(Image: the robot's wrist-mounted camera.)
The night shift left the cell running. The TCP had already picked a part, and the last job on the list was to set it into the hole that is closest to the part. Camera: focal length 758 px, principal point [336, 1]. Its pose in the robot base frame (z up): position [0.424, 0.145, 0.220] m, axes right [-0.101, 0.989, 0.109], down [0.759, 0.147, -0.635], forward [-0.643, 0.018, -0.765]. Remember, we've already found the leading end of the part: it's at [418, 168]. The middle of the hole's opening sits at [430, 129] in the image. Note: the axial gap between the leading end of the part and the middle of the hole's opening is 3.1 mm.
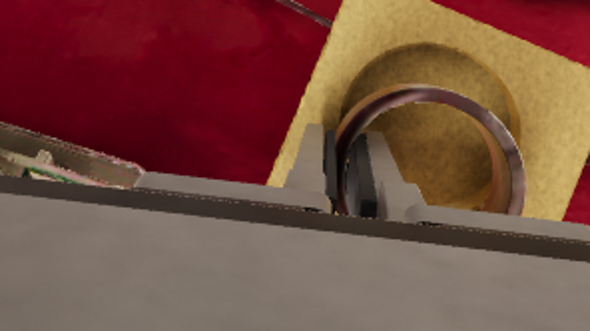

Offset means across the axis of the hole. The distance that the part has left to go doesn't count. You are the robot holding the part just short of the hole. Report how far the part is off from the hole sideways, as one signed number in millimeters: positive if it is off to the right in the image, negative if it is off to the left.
-3.5 mm

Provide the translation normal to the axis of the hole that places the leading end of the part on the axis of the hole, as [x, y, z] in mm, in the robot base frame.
[-7.6, 2.1, 5.9]

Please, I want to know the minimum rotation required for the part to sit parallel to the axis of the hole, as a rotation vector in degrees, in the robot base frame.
[0, 0, 0]

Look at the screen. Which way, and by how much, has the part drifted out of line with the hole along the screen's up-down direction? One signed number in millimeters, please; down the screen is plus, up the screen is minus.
+9.2 mm

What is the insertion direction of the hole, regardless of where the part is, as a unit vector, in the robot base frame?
[-0.61, 0.00, -0.79]

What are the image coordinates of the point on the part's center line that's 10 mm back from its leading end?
[424, 176]

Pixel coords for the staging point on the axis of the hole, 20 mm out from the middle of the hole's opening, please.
[443, 140]

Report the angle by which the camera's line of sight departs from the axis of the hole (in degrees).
11.1

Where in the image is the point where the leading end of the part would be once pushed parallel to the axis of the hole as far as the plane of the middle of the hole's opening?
[416, 166]
